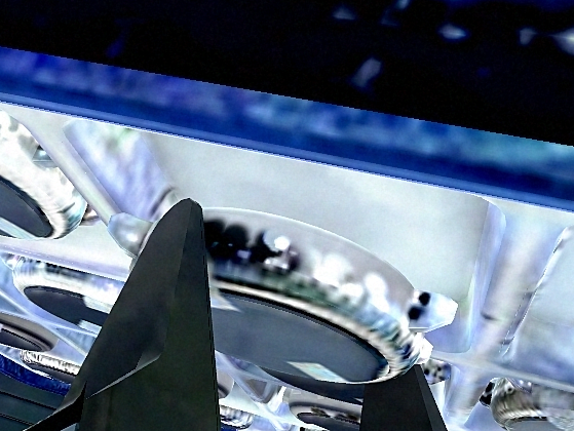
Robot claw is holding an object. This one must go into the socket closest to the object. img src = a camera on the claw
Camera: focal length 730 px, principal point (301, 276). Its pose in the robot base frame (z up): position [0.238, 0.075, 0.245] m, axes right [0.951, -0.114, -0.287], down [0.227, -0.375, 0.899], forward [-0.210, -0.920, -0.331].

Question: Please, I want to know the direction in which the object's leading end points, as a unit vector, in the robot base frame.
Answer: [-0.02, -0.01, -1.00]

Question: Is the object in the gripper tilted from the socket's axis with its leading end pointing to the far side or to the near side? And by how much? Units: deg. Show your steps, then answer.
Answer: If it were straight, the object would be seen about 70° from end-on
It's seen about 69° from end-on
Its tail end leans 70 - 69 = 1° to the near side, so its leading end points to the far side
Answer: far side, 1°

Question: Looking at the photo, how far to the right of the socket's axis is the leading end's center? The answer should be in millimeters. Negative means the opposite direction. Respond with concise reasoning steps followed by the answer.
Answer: Leading end at (289, 266), socket at (297, 259)
Gap along the axis ≈ 0.8 mm
Pushed straight in, it lands at (290, 262)
Its miss has a component of 5.8 px left
Scale that way ≈ 6.47 px/mm
Offset = 5.8 / 6.47 = 0.9 mm
Answer: -0.9

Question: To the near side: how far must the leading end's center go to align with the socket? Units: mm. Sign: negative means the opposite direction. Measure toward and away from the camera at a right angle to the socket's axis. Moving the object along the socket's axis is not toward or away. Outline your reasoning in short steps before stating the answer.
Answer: Leading end at (289, 266), socket at (297, 259)
Gap along the axis ≈ 0.8 mm
Pushed straight in, it lands at (290, 262)
Its miss has a component of 4.8 px to the far side
Scale that way ≈ 2.24 px/mm
Offset = 4.8 / 2.24 = 2.1 mm
Answer: 2.1

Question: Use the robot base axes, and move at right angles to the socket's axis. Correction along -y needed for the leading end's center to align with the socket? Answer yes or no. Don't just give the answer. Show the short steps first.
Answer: Move right ≈ 0.9 mm, along [0.97, -0.24, 0.00]
Move to the far side ≈ -2.1 mm, along [-0.24, -0.97, 0.00]
y: 0.9 × -0.24 + -2.1 × -0.97 = 1.8 mm
Answer: no

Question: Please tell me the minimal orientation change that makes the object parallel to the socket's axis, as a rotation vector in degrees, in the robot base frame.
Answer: [1, -1, 0]

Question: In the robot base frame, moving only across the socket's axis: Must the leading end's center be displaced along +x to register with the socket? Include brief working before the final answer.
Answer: Move right ≈ 0.9 mm, along [0.97, -0.24, 0.00]
Move to the far side ≈ -2.1 mm, along [-0.24, -0.97, 0.00]
x: 0.9 × 0.97 + -2.1 × -0.24 = 1.4 mm
Answer: yes

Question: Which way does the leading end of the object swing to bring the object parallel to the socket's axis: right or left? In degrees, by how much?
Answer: right, 1°
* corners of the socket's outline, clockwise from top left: (47, 111), (516, 205), (466, 359), (181, 288)
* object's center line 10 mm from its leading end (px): (271, 326)
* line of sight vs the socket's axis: 70°
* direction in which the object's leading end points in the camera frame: [0.27, -0.90, 0.34]
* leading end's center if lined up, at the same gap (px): (296, 264)
